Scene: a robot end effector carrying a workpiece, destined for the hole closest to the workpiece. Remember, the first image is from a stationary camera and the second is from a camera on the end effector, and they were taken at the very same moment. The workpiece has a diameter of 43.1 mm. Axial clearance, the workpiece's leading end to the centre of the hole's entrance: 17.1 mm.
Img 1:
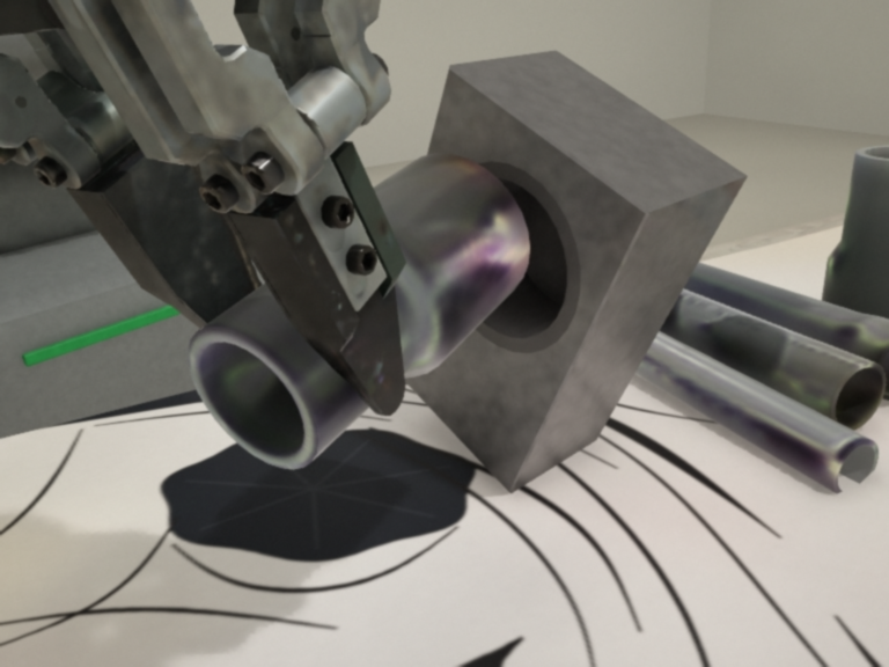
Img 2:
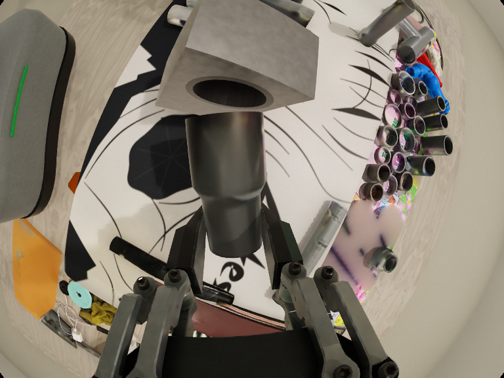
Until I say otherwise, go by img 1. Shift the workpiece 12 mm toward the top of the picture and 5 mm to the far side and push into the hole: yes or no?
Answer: No. That move goes the wrong way. Tilt the workpiece's tail end 15 degrees toward the top of the picture and 9 degrees to the far side, pivoting on its leading end. Shift the workpiece 12 mm toward the bottom of the picture and 5 mm to the far side. Then guide it straight in.

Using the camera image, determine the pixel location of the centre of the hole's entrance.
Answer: (503, 260)

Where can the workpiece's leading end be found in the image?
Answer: (457, 231)

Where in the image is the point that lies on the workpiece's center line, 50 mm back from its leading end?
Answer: (339, 326)

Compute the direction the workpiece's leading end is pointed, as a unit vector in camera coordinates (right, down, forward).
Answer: [0.53, -0.51, 0.67]

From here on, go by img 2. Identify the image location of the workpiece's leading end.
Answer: (224, 116)

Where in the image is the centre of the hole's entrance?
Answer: (229, 95)

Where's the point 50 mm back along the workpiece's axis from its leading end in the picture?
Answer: (231, 202)

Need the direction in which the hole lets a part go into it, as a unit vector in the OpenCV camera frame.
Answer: [0.15, -0.99, -0.07]

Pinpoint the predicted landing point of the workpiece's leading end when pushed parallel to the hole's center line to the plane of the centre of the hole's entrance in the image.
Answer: (229, 88)

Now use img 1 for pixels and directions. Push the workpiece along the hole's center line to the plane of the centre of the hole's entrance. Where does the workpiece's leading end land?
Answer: (501, 217)

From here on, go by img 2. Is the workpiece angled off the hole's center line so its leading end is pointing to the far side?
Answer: No

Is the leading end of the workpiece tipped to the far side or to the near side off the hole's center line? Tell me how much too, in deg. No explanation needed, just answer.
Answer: Near side, 9 degrees
